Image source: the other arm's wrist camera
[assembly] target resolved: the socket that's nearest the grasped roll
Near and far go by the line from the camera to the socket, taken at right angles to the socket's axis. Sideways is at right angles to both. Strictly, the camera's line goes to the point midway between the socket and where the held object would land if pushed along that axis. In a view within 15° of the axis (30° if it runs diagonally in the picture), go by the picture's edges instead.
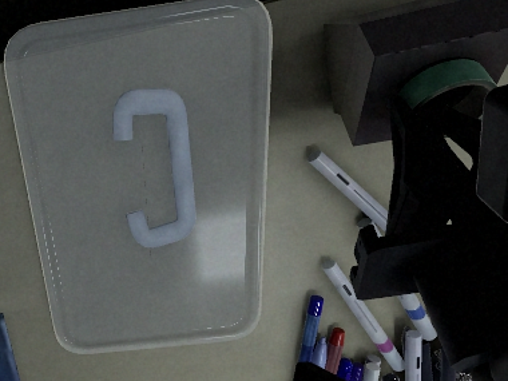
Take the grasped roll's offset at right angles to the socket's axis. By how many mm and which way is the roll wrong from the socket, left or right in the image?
1.4 mm right
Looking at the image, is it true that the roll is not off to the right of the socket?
No
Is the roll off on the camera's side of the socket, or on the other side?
the camera's side
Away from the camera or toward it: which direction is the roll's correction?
Away from the camera.
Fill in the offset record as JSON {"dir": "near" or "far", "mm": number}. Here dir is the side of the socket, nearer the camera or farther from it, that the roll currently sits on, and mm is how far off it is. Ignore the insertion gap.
{"dir": "near", "mm": 2.1}
